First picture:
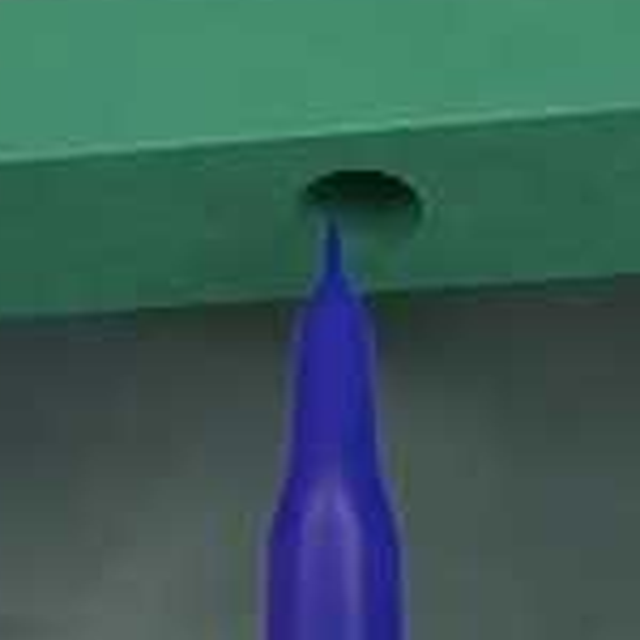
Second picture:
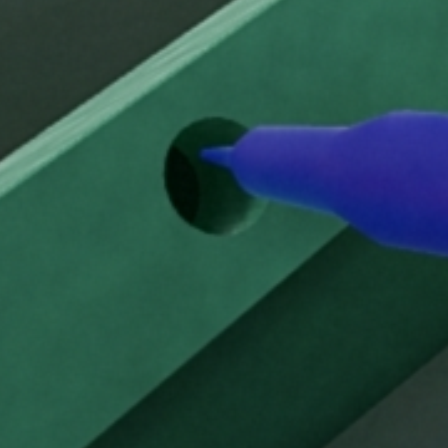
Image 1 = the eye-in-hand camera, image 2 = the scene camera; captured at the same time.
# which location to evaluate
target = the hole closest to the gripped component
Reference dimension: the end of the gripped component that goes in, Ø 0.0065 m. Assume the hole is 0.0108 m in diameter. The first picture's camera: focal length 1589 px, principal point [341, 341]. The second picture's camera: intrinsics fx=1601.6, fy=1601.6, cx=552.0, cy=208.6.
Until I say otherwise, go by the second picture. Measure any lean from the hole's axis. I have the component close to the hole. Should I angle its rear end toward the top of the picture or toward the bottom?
Top
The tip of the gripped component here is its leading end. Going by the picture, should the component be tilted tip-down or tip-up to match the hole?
tip-down
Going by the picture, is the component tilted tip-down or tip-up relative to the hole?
tip-up
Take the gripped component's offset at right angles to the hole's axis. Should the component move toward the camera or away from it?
away
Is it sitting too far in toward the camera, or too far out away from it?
Too far in toward the camera
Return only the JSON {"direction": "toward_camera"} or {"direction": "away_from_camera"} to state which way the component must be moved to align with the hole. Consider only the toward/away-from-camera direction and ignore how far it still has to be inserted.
{"direction": "away_from_camera"}
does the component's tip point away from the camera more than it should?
no
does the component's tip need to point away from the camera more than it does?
yes
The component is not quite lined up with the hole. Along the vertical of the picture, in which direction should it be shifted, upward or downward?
Downward
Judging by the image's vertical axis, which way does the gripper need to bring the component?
Down
